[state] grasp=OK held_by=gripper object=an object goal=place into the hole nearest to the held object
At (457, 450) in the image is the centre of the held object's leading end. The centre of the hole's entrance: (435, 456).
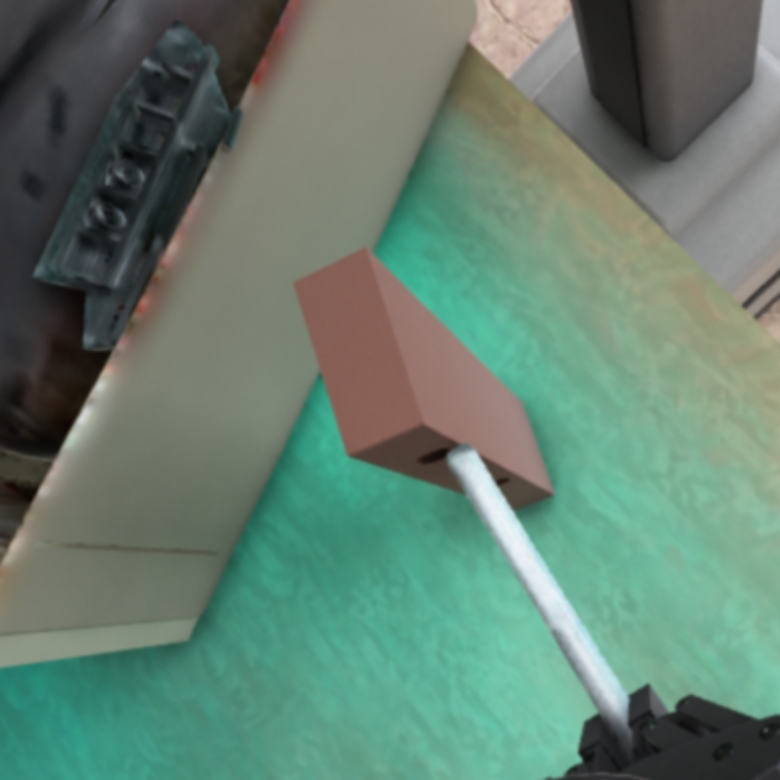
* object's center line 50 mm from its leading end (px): (536, 579)
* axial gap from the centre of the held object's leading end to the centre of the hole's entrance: 1.5 mm
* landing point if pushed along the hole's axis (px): (456, 446)
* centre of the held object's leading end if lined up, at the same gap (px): (436, 460)
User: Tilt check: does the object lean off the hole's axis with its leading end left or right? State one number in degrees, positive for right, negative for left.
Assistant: -12
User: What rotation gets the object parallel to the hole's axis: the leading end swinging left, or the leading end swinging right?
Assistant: right
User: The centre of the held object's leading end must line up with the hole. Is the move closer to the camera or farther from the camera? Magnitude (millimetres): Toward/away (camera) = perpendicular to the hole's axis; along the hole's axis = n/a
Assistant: farther, 3.5 mm
